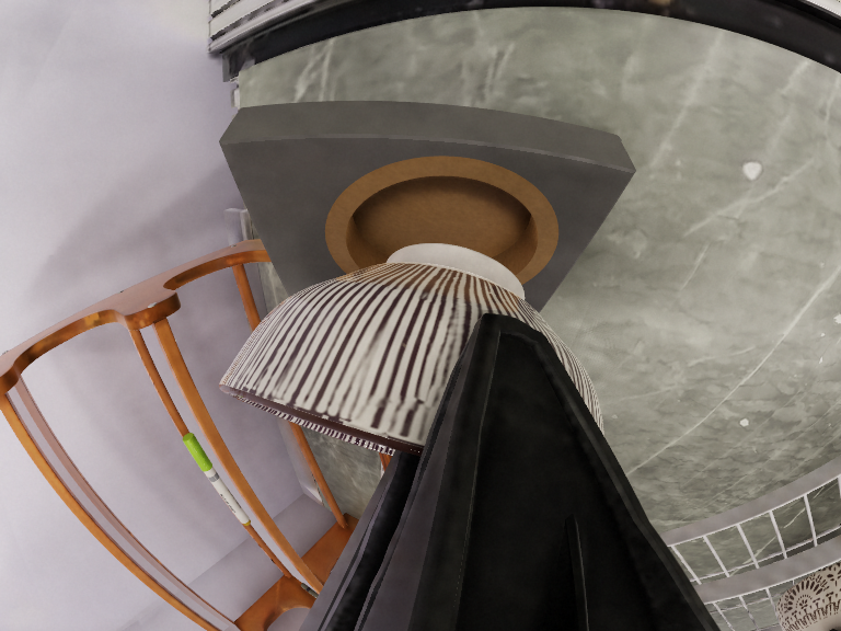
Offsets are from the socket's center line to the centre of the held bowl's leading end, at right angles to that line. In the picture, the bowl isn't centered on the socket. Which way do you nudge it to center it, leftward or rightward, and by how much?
Leftward, 4.3 mm

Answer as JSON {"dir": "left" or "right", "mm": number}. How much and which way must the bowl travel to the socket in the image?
{"dir": "left", "mm": 4.3}

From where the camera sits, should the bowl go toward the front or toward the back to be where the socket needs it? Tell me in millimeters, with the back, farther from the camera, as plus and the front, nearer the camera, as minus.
+6.9 mm

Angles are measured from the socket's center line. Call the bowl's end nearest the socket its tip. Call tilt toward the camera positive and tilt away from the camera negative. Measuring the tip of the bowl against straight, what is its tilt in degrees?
+2°

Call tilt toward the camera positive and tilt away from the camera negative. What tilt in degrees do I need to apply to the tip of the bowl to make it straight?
-2°

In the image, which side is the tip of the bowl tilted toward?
Right

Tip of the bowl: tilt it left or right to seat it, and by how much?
Left by 14°
